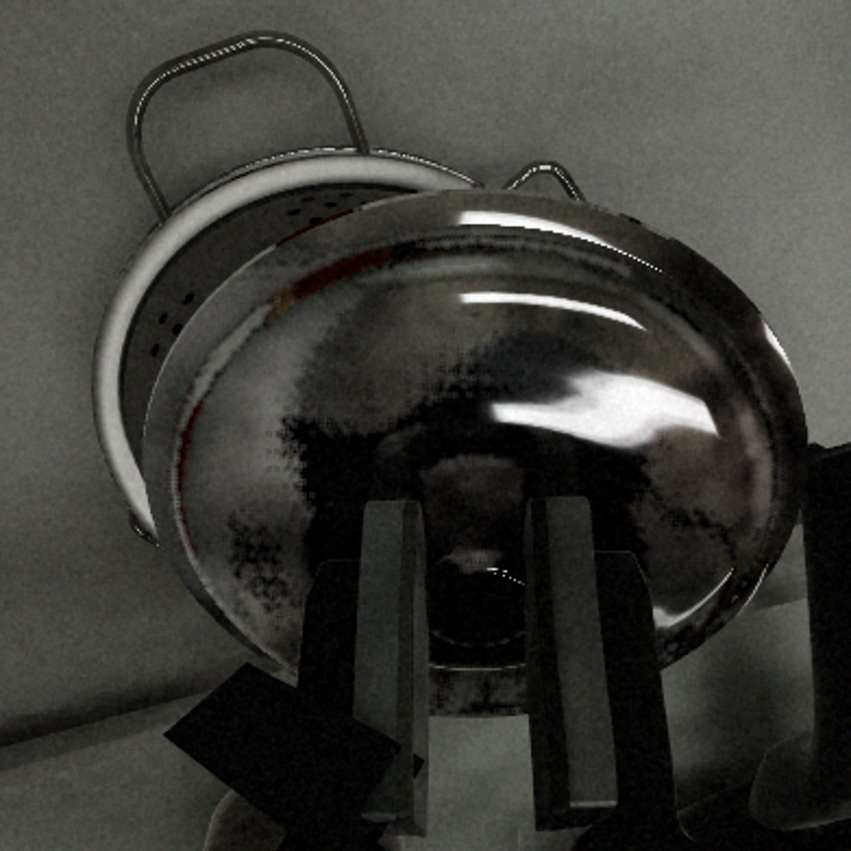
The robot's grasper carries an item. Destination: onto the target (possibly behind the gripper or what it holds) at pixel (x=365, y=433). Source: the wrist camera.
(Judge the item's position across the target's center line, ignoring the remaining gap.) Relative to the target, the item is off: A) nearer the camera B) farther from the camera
A
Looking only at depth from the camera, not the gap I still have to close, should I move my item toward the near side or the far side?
Toward the far side.
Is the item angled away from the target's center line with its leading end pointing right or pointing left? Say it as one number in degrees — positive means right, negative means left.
8
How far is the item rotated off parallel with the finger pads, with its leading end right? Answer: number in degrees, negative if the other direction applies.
0
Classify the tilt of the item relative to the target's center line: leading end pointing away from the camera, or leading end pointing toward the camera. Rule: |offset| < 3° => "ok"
Toward
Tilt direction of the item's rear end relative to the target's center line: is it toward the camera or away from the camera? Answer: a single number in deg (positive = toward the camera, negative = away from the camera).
-5
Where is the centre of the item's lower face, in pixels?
x=476, y=521
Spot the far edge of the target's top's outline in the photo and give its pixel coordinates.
x=404, y=619
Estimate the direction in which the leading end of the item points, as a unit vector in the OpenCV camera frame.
[-0.01, -0.65, 0.76]
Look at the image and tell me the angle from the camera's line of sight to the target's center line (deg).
28
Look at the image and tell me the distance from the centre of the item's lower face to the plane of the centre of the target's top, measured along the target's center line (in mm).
41
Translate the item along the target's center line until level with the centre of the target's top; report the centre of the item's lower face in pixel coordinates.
x=444, y=404
